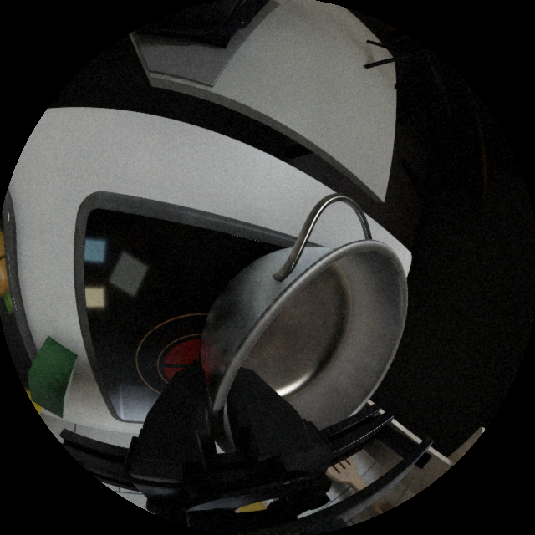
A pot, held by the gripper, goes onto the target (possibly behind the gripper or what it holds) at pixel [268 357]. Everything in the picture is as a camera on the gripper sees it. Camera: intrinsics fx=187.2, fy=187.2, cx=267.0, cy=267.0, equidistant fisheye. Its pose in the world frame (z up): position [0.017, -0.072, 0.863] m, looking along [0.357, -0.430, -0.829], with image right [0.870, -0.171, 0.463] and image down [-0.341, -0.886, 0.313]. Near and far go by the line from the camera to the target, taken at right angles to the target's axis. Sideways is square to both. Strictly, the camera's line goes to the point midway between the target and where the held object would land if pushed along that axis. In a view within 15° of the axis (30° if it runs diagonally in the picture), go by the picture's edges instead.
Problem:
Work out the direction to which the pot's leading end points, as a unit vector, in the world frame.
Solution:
[-0.05, -0.16, -0.99]

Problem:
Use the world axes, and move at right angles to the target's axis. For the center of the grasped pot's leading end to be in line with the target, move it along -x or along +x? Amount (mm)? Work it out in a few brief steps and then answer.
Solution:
Move right ≈ -20.8 mm, along [0.96, 0.28, 0.00]
Move to the far side ≈ 34.2 mm, along [0.28, -0.96, 0.00]
x: -20.8 × 0.96 + 34.2 × 0.28 = -10.4 mm
Final answer: -x, 10.4 mm

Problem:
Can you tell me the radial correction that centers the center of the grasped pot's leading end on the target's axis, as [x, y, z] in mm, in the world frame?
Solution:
[-10.5, -38.6, 0.0]

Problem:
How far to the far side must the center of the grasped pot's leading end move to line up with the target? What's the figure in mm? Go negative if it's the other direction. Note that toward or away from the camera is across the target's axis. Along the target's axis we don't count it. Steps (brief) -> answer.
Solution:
Leading end at (285, 333), target at (268, 357)
Gap along the axis ≈ 18.4 mm
Pushed straight on, it lands at (272, 319)
Its miss has a component of 28.1 px to the near side
Scale that way ≈ 0.82 px/mm
Offset = 28.1 / 0.82 = 34.3 mm
Final answer: 34.3

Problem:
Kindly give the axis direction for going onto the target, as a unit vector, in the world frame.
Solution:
[0.00, 0.00, -1.00]

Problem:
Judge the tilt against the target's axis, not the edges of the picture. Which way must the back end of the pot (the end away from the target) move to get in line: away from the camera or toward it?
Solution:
Away from the camera

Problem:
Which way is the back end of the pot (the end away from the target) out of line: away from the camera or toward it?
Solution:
Toward it

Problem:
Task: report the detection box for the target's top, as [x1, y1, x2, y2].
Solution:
[89, 203, 382, 419]

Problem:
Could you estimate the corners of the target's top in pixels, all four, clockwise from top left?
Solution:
(89, 203), (382, 275), (325, 387), (119, 419)

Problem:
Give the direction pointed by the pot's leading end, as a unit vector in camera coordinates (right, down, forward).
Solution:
[-0.47, -0.15, 0.87]

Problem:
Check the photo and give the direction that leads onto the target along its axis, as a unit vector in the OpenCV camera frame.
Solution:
[-0.46, -0.31, 0.83]

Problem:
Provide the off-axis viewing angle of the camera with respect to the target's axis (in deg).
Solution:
54 degrees

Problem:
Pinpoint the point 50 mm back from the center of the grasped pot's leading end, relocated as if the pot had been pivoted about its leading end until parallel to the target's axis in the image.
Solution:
(339, 387)

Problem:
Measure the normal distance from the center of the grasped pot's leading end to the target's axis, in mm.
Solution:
40.0 mm
